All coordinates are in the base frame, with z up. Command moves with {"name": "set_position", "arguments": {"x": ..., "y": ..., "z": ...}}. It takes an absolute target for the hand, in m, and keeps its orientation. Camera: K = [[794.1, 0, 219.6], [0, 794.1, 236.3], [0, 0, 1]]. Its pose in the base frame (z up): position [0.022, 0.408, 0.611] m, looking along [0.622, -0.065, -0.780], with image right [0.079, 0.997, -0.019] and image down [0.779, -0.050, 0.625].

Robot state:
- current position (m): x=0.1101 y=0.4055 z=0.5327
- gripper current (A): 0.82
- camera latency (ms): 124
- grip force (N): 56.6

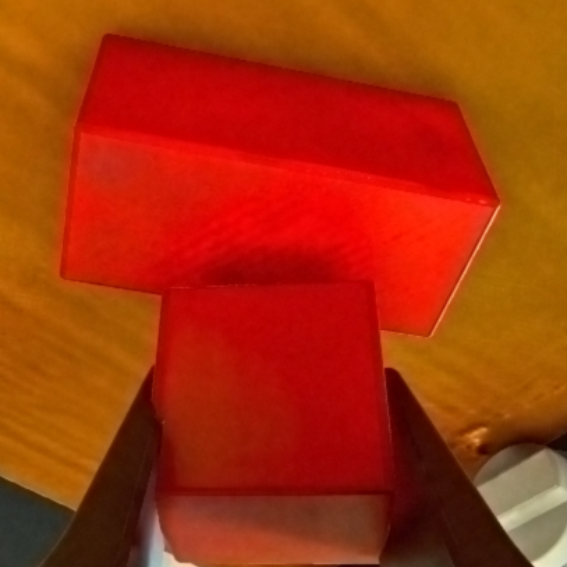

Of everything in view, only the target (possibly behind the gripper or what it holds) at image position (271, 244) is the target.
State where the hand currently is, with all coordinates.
x=0.1101 y=0.4055 z=0.5327

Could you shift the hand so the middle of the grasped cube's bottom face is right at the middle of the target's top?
{"name": "set_position", "arguments": {"x": 0.0971, "y": 0.4060, "z": 0.5267}}
